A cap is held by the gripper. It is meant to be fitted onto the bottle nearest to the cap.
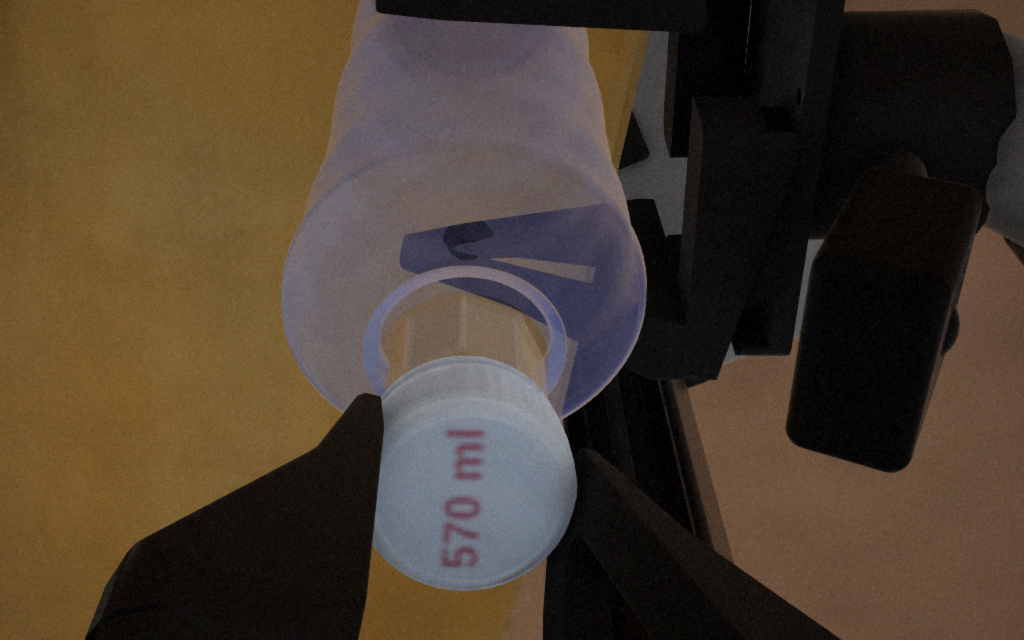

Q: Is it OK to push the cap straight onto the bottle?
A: Not yet. Swing the cap's rear end 3° left and 14° farther from the camera, pivoting on its leading end. Shift the cap 1.8 mm closer to the camera. Then push it straight on.
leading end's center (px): (463, 444)
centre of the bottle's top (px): (465, 412)
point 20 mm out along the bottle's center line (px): (463, 495)
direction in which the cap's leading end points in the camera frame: [-0.08, -0.34, 0.94]
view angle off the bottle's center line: 39°
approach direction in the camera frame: [-0.03, -0.56, 0.83]
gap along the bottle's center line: 6.2 mm
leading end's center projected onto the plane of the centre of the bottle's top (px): (463, 420)
